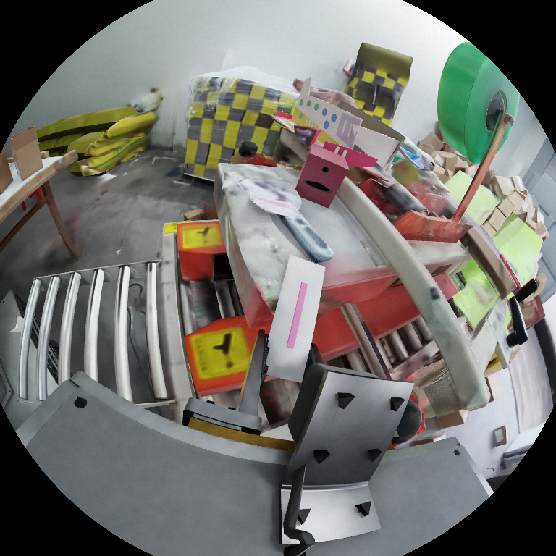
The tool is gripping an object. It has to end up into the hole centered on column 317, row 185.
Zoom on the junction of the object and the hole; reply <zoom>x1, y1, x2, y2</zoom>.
<zoom>120, 140, 450, 470</zoom>
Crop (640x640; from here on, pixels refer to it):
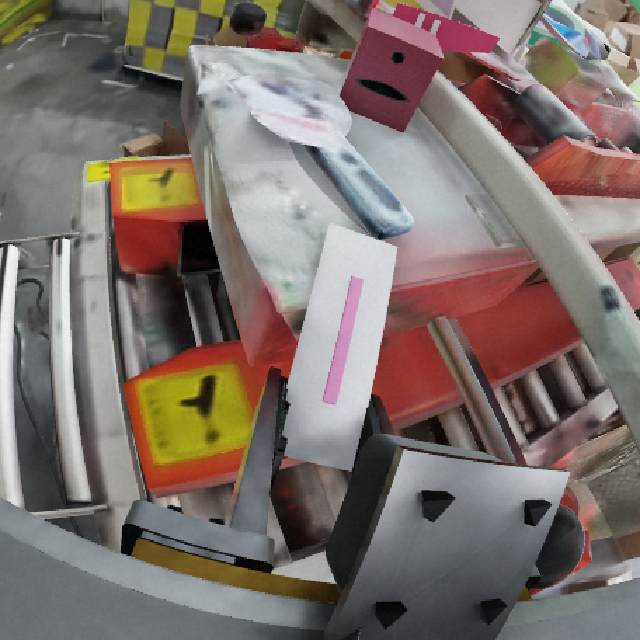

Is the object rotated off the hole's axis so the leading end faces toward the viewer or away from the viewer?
toward

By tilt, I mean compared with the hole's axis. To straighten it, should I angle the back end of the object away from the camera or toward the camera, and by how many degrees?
Toward the camera, 14.0 degrees

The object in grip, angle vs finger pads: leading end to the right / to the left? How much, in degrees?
0.0 degrees

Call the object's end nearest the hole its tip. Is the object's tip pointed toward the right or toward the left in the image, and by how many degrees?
Toward the right, 4.4°

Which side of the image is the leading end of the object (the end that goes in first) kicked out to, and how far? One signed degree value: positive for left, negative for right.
-4.4°

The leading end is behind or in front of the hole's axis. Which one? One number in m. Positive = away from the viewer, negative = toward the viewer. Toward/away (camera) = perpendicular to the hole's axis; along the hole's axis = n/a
0.0144

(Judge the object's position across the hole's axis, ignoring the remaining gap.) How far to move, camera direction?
14.4 mm toward the camera.

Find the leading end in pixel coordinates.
x=364, y=234

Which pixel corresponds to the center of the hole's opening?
x=383, y=89

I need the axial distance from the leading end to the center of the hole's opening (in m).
0.1135 m

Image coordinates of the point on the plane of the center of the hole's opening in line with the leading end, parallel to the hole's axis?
x=377, y=109
